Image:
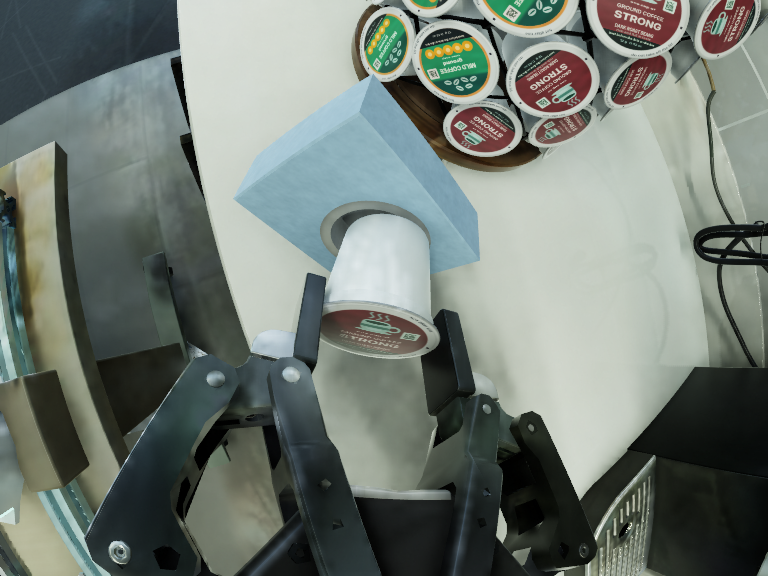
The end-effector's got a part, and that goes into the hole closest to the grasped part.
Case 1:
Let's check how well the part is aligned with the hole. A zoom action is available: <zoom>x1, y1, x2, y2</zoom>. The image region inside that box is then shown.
<zoom>290, 180, 490, 380</zoom>
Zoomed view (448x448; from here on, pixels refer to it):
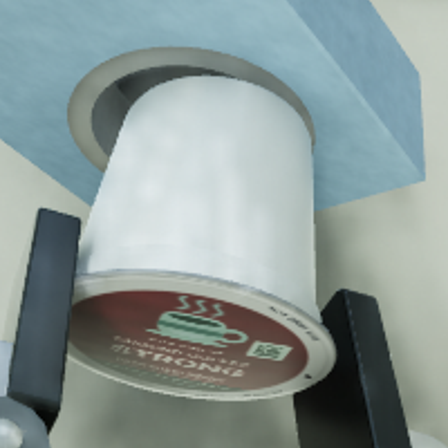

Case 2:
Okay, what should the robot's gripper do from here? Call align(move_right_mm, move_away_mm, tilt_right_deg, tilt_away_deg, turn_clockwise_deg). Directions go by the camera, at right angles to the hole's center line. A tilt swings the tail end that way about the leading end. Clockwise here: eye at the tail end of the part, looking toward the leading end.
align(-5.5, 2.8, 1, -1, 0)

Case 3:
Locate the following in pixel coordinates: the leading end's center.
[218, 135]

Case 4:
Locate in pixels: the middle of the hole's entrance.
[189, 135]

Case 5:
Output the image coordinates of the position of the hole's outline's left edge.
[90, 119]

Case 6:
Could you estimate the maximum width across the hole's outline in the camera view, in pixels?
200

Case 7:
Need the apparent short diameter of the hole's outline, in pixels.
124

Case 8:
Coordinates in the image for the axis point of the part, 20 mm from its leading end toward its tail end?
[203, 222]

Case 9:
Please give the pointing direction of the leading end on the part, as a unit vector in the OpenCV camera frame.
[0.14, -0.85, 0.50]

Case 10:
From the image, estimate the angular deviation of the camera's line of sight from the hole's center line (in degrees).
51.8

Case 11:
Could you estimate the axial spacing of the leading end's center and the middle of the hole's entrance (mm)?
1.2

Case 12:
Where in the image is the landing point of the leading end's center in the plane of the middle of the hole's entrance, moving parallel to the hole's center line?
[218, 130]

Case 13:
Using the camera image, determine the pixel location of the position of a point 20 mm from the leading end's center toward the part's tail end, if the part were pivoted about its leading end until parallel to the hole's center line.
[205, 222]

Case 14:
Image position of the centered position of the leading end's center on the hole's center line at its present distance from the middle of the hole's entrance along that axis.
[188, 140]

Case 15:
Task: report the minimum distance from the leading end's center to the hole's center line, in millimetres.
6.2
